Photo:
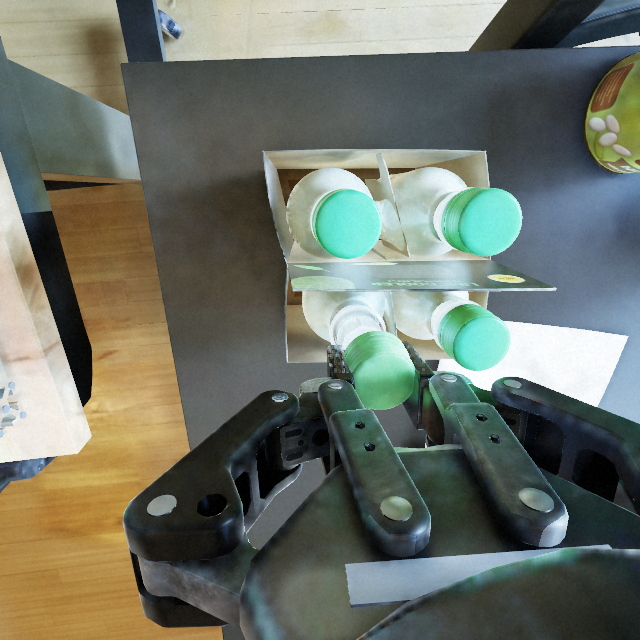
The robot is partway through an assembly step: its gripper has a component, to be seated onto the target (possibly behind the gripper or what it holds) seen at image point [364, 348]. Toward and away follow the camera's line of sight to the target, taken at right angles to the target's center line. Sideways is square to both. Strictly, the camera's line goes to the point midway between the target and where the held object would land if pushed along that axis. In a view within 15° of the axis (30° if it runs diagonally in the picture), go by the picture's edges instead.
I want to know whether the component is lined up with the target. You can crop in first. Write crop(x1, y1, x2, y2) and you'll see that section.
crop(320, 280, 440, 400)
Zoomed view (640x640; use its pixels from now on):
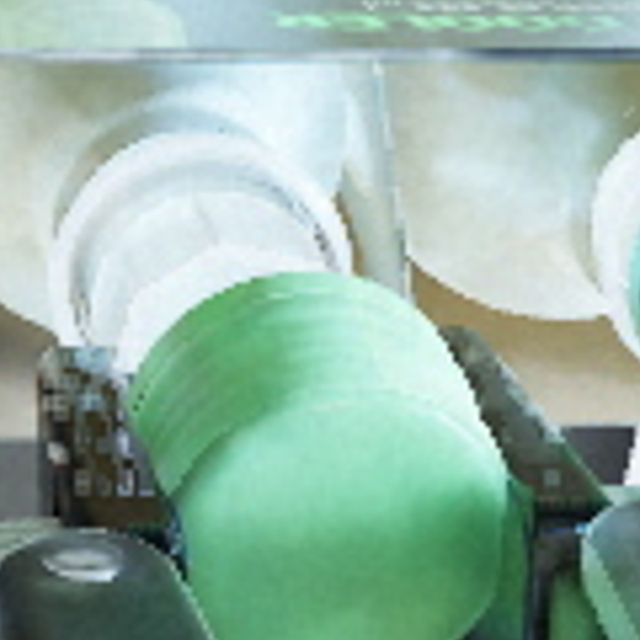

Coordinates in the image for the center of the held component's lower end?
(290,422)

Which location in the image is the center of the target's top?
(239,365)

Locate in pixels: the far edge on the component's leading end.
(352,550)

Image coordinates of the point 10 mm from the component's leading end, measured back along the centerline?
(316,493)

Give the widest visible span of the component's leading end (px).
343

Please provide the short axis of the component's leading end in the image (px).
290

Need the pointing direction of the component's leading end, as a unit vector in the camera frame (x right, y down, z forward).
[-0.07, -0.41, 0.91]

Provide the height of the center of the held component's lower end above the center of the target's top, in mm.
6.2

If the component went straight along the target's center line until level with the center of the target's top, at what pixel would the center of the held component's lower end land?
(274,391)

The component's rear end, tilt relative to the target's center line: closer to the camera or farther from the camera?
Farther

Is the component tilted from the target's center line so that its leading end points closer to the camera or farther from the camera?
Closer

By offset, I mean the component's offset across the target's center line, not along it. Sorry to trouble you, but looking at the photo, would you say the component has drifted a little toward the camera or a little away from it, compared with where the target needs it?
away
